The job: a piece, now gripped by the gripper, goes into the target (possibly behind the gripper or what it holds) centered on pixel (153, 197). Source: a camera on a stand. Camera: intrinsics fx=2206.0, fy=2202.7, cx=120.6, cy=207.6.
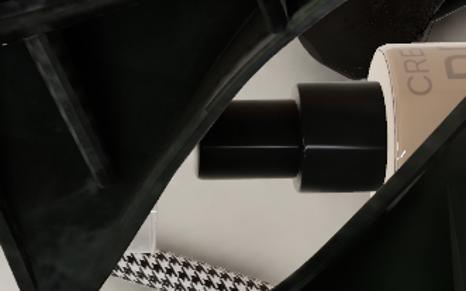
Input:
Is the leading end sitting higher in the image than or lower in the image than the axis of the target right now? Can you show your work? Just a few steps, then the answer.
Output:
Leading end at (193, 140), target at (153, 197)
Gap along the axis ≈ 8.6 mm
Pushed straight in, it lands at (151, 140)
Its miss has a component of 57.1 px toward the top of the picture
Scale that way ≈ 5.02 px/mm
Offset = 57.1 / 5.02 = 11.4 mm
Answer: Higher
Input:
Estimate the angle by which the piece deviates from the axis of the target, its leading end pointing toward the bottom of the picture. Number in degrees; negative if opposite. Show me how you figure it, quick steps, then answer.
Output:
Leading end at (193, 140)
30 mm back along its center line: (341, 137)
If it were straight, that would be at (341, 142)
The difference has a component of 5.1 px toward the top of the picture
At about 4.94 px/mm, that's 5.1 / 4.94 = 1.0 mm
Its rear end leans asin(1.0 / 30) = 2° that way, so its leading end points toward the bottom of the picture
Answer: 2
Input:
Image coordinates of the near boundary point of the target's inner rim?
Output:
(157, 198)
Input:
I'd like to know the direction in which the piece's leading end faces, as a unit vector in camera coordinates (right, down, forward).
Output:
[-1.00, 0.03, -0.05]
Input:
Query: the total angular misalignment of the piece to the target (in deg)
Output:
2°
